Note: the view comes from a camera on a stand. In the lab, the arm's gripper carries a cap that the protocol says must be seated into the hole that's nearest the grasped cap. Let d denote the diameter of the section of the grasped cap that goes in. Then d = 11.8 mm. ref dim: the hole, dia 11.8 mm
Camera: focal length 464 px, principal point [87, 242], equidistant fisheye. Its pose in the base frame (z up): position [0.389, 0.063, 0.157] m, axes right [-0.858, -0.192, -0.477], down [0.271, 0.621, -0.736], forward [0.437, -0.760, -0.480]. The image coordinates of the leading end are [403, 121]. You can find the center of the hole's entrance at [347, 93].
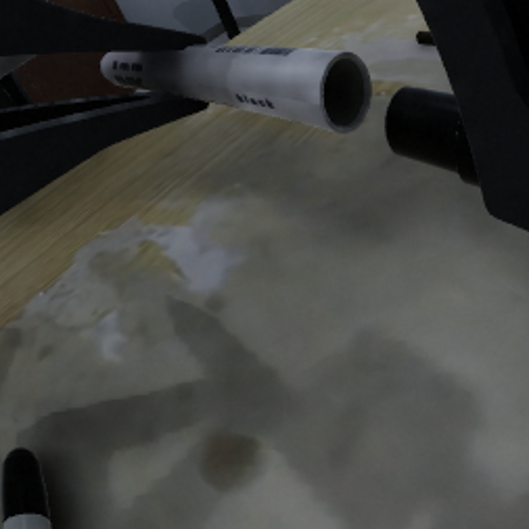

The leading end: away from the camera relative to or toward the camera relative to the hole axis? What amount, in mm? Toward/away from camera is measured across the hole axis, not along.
Away, 5.8 mm
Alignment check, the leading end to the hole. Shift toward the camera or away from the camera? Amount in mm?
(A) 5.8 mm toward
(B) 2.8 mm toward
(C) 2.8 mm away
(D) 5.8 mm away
A
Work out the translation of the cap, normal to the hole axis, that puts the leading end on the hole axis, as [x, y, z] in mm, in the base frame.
[2.8, 1.8, 5.4]
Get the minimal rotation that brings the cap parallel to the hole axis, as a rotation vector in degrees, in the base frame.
[-1, -1, 0]
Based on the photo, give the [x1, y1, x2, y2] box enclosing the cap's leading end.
[383, 85, 421, 156]
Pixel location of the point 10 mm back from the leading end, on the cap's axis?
[453, 132]
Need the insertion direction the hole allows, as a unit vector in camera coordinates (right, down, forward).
[-0.31, -0.37, 0.88]
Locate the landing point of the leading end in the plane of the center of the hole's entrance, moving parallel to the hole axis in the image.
[365, 112]
